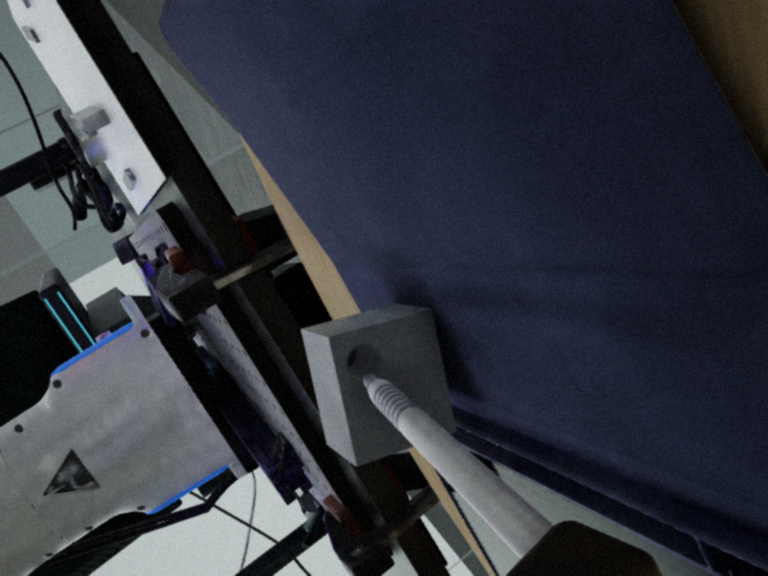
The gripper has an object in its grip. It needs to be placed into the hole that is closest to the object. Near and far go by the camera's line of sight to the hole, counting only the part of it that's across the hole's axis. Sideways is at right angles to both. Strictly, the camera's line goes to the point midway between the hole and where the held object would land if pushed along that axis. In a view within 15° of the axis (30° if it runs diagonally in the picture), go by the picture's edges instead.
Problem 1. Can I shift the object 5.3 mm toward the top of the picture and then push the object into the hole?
No. Tilt the object's tail end 7 deg toward the top of the picture and 4 deg away from the viewer, pivoting on its leading end. Then make that move, and slide it straight in.

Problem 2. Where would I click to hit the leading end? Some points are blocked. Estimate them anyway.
(368, 379)

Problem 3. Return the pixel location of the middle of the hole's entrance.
(364, 362)

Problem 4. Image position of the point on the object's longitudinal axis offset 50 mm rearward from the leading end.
(411, 421)

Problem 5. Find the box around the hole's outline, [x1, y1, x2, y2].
[347, 343, 382, 380]

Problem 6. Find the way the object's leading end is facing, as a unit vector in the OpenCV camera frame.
[-0.27, -0.12, 0.95]

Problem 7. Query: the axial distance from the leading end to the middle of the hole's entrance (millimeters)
7.6 mm

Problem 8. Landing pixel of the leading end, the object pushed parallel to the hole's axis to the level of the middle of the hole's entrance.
(360, 376)
